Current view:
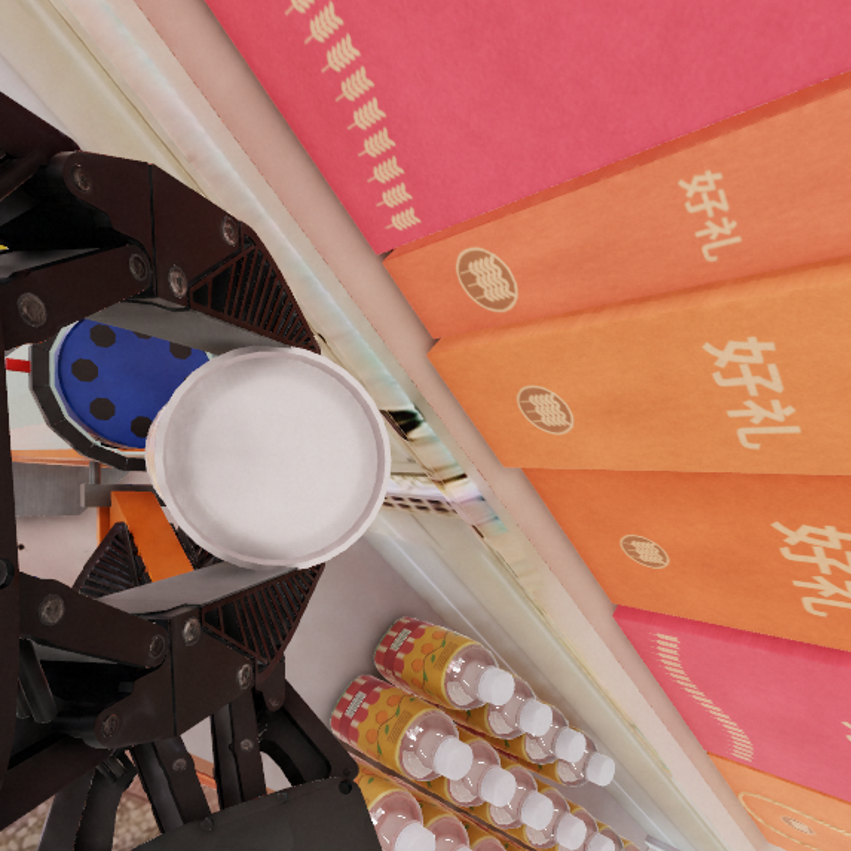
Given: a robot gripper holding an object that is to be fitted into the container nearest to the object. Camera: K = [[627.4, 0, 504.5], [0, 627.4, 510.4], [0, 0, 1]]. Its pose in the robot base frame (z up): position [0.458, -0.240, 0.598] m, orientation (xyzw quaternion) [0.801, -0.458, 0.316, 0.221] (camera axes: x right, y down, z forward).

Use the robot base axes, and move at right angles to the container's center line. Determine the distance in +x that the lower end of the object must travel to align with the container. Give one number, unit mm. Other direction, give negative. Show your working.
Move down in the image ≈ -35.3 mm, along [-0.75, -0.66, 0.00]
Move away from the camera ≈ -16.4 mm, along [0.66, -0.75, 0.00]
x: -35.3 × -0.75 + -16.4 × 0.66 = 15.7 mm
Final answer: 15.7

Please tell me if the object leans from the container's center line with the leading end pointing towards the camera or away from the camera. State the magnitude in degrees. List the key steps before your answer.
Leading end at [229, 456]
50 mm back along its center line: [249, 457]
If it were straight, that would be at [284, 457]
The difference has a component of 33.1 px towards the camera
At about 2.73 px/mm, that's 33.1 / 2.73 = 12.1 mm
Its tail end leans asin(12.1 / 50) = 14° that way, so its leading end points away from the camera
Final answer: 14° away

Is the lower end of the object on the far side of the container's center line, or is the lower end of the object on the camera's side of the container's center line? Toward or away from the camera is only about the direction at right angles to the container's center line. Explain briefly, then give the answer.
Leading end at [229, 456], container at [144, 379]
Gap along the axis ≈ 31.0 mm
Pushed straight in, it lands at [201, 456]
Its miss has a component of 40.0 px away from the camera
Scale that way ≈ 2.44 px/mm
Offset = 40.0 / 2.44 = 16.4 mm
Final answer: far side

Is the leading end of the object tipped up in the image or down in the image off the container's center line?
down

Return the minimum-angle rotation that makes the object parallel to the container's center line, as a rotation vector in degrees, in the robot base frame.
[12, 8, 0]

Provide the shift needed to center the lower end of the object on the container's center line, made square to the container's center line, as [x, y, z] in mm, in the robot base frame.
[15.6, 35.7, 0.0]

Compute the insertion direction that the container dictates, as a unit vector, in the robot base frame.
[0.00, 0.00, -1.00]
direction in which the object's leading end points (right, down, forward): [-0.51, -0.08, 0.85]
